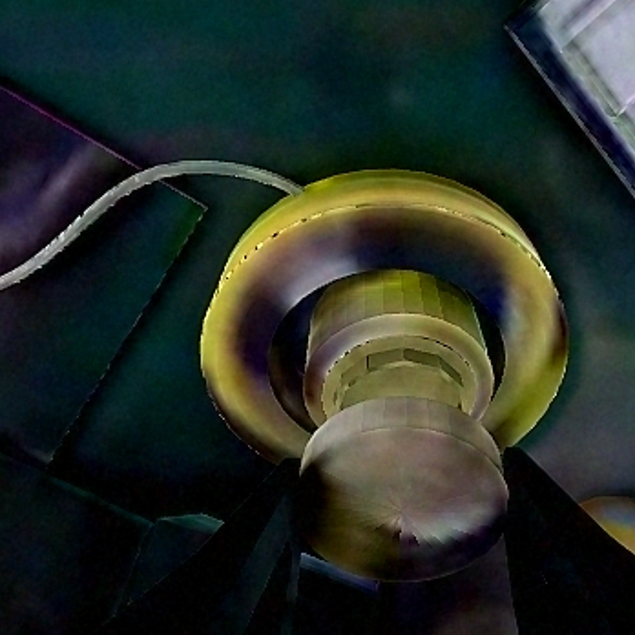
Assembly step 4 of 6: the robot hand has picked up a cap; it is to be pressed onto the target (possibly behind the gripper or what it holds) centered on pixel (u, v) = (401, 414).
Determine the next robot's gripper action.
Swing the cap's tail end 3° to the right and 5° away from the viewer, pivoting on its leading end. Move the cap 1.0 mm to the right and 10.8 mm away from the viewer. Then guide it straight on.
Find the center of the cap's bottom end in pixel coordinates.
[401, 476]
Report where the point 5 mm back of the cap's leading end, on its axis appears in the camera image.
[401, 496]
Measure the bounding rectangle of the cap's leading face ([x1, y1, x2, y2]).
[300, 395, 502, 546]
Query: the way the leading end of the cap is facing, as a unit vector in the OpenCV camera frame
[0.00, -0.44, 0.90]
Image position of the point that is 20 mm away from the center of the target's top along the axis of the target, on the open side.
[406, 480]
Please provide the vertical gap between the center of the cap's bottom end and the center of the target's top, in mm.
27.6
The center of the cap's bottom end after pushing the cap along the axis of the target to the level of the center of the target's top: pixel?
[394, 381]
